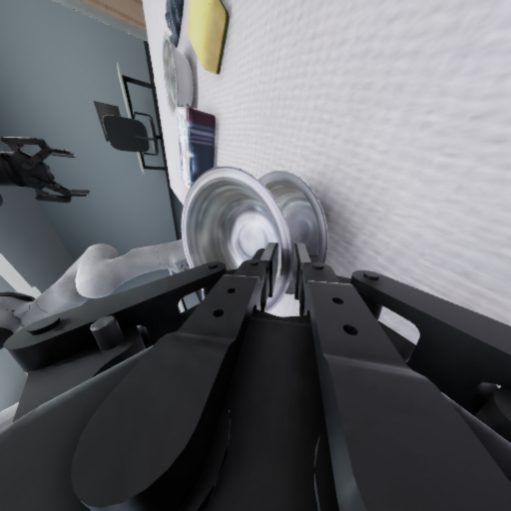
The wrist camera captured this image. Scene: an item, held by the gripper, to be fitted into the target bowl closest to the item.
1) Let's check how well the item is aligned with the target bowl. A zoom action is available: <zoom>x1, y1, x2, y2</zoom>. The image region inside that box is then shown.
<zoom>160, 130, 360, 330</zoom>
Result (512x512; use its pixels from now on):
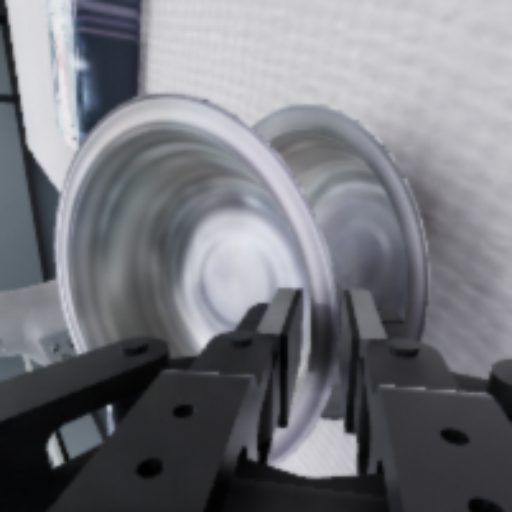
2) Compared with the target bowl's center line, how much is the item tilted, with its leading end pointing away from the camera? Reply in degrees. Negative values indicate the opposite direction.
19.6
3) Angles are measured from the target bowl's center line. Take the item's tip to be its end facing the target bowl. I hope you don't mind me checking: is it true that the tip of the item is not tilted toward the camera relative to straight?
Yes
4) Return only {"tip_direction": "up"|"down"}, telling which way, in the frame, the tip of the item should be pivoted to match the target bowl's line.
{"tip_direction": "down"}
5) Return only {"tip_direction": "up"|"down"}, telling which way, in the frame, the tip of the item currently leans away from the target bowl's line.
{"tip_direction": "up"}
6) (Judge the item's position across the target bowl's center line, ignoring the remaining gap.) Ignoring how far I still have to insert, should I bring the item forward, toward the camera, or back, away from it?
I should bring it forward.
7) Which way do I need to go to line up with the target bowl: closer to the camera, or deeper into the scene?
Closer to the camera.
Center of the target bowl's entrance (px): (288, 274)
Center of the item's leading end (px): (237, 284)
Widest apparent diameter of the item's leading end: 163 px
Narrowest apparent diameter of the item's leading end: 127 px
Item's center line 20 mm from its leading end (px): (207, 293)
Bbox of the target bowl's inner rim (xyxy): [219, 126, 406, 403]
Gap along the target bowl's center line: 19.9 mm
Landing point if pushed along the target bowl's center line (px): (272, 277)
